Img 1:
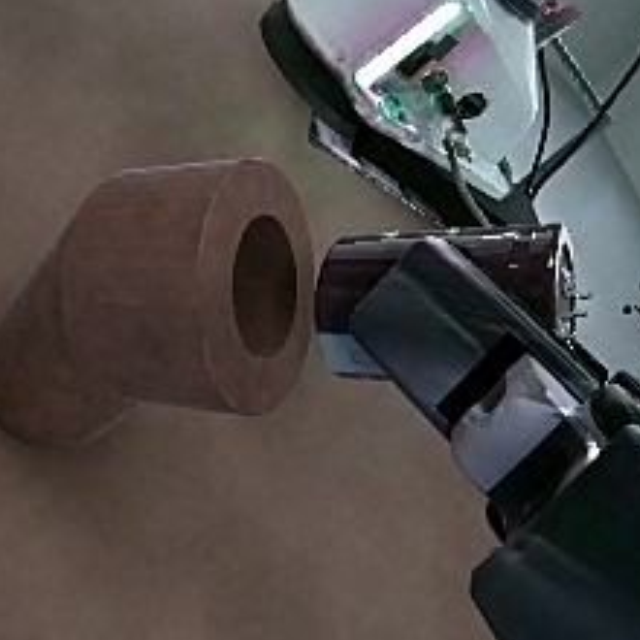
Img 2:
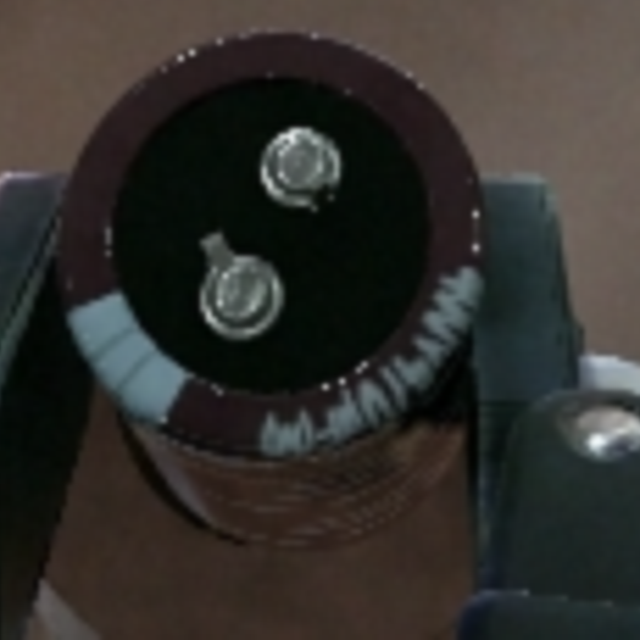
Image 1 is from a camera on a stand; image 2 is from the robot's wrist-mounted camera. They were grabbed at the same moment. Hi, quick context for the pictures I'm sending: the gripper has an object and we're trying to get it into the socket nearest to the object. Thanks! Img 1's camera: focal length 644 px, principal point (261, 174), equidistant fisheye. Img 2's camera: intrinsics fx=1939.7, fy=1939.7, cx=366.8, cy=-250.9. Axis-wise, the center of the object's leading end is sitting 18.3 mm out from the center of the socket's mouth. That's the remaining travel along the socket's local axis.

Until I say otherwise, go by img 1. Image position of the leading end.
(348, 307)

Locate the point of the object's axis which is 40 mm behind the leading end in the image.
(539, 306)

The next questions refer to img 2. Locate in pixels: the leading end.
(306, 373)

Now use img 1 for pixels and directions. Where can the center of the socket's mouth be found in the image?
(267, 287)

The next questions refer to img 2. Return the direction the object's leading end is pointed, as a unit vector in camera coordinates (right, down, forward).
[0.03, 0.50, 0.86]

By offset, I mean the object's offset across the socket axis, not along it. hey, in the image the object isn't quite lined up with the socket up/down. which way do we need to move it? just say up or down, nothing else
up

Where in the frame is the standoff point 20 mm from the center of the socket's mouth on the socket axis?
(294, 321)

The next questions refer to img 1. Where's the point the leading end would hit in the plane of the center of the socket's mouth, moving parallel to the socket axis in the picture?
(269, 306)

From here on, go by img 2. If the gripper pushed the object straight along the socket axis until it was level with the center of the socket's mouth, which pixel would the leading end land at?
(289, 419)

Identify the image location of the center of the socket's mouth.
(277, 375)

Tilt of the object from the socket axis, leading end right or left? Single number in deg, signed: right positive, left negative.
8

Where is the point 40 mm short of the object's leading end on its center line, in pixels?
(276, 250)
